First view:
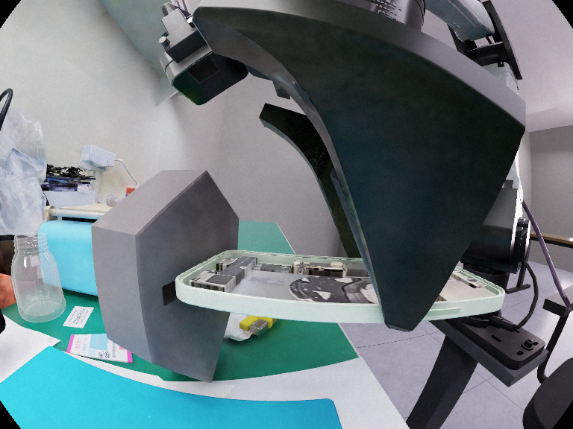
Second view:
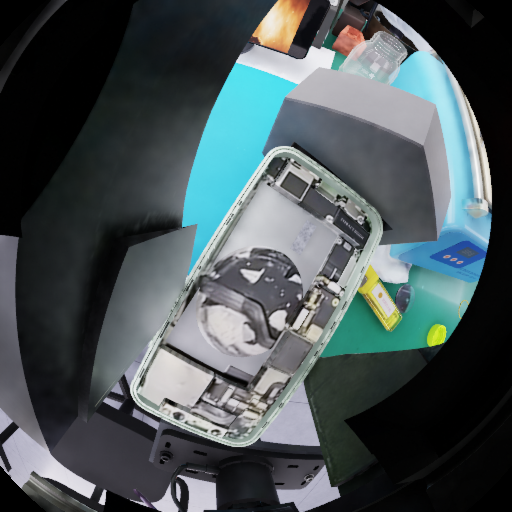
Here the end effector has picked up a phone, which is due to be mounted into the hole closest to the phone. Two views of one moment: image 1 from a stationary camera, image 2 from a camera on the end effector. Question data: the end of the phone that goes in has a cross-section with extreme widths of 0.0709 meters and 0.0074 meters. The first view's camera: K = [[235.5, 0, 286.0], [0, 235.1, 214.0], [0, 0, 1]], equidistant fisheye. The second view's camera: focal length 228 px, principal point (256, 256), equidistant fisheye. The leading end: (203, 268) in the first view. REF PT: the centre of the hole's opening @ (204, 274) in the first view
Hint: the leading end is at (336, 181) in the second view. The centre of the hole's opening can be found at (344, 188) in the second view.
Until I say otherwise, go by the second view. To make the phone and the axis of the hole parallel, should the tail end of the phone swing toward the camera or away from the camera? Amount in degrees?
0.0°
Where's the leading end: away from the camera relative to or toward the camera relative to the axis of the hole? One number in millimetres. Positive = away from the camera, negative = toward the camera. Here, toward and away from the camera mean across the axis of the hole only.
-8.0
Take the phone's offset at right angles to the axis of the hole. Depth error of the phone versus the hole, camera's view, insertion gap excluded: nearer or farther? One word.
nearer
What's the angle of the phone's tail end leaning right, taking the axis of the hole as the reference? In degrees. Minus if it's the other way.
+4.4
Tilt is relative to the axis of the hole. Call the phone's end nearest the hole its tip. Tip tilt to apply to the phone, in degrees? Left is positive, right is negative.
-4.4°
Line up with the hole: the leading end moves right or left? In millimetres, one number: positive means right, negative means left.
+5.3
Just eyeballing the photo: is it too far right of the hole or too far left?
It's too far left.
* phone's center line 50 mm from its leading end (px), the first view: (299, 278)
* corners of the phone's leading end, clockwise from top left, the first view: (172, 277), (223, 250), (223, 261), (173, 293)
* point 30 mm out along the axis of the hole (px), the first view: (254, 283)
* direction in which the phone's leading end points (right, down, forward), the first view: [-0.99, -0.06, 0.12]
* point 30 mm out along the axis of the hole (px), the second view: (316, 231)
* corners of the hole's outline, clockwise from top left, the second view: (293, 141), (393, 229), (382, 231), (288, 149)
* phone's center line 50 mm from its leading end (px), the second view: (289, 267)
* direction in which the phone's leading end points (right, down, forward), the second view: [0.52, -0.85, 0.10]
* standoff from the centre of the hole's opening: 3.9 mm
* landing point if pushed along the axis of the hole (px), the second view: (340, 176)
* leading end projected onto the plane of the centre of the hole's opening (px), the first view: (197, 266)
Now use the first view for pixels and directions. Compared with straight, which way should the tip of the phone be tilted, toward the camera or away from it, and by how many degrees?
Away from the camera, 3.6°
